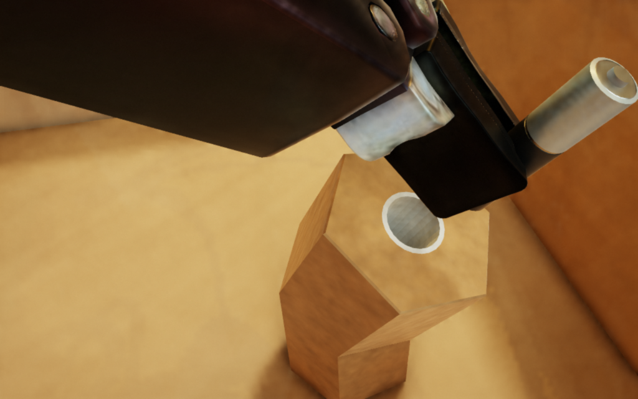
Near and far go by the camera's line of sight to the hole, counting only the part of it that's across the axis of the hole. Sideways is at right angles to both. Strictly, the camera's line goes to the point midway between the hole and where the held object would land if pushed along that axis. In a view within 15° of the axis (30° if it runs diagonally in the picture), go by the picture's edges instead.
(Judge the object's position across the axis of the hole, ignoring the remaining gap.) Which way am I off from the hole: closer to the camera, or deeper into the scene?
Deeper into the scene.
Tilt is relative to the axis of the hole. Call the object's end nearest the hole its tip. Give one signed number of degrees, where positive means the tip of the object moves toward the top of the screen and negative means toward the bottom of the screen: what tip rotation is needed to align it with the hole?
-3
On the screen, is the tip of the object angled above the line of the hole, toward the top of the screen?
Yes
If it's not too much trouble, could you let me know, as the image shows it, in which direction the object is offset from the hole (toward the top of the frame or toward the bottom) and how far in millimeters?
Toward the bottom of the frame, 4.2 mm
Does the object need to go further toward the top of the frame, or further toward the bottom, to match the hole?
Further toward the top
